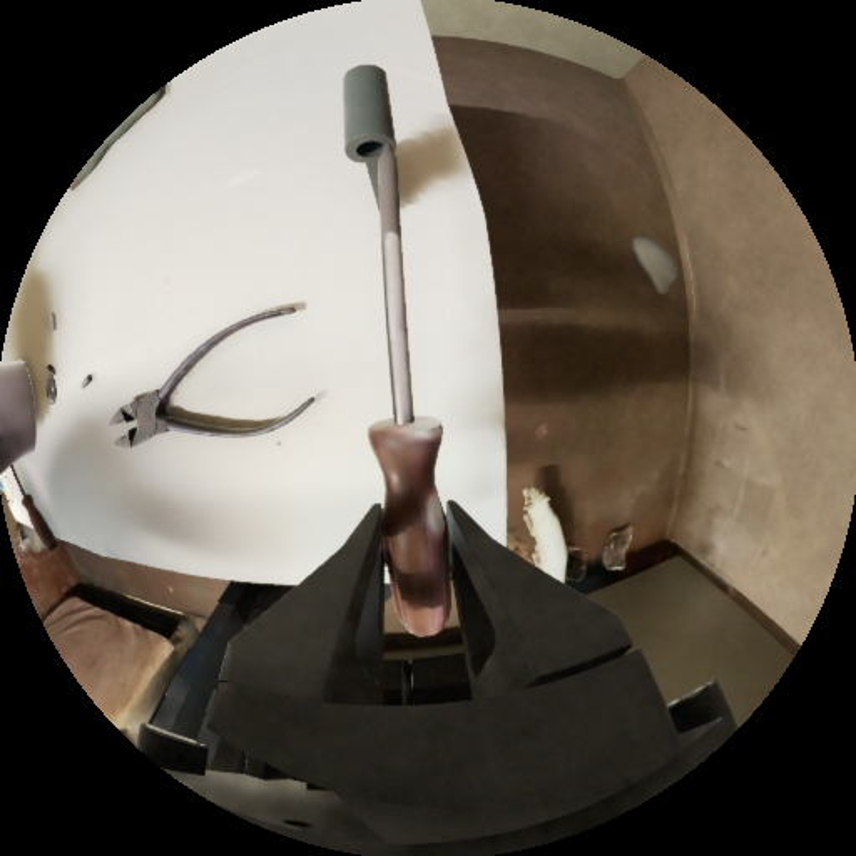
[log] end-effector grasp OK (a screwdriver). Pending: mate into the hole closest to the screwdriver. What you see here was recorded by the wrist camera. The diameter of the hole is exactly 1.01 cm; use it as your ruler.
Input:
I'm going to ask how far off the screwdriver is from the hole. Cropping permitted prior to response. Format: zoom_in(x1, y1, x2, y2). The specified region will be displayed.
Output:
zoom_in(310, 60, 480, 230)
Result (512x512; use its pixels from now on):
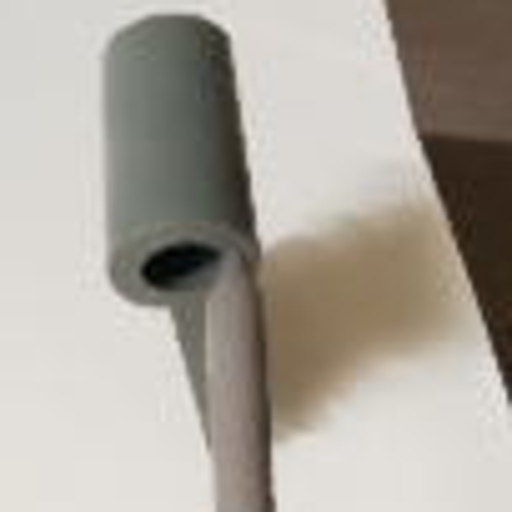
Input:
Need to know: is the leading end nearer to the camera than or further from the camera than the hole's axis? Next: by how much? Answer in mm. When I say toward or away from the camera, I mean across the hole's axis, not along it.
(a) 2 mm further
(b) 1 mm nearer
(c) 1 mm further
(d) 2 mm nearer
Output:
d
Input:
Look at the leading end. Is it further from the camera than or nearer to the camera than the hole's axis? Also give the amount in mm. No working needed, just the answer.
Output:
nearer, 2 mm
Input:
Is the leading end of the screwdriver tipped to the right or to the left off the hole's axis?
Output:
right
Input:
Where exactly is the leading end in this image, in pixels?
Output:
[234, 255]
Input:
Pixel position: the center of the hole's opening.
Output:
[183, 268]
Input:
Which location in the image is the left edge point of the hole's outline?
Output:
[140, 275]
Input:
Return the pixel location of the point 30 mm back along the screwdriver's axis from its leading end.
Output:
[242, 453]
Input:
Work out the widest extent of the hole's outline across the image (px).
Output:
88 px
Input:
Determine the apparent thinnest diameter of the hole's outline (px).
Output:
49 px
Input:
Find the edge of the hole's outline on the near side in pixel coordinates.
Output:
[180, 243]
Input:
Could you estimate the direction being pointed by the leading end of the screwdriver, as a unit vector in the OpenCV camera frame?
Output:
[-0.07, -0.97, -0.23]
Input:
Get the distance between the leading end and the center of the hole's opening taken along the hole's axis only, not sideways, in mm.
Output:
0 mm
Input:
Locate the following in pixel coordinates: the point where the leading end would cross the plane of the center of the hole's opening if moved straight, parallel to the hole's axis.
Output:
[233, 254]
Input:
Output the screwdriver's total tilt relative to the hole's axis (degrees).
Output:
3°
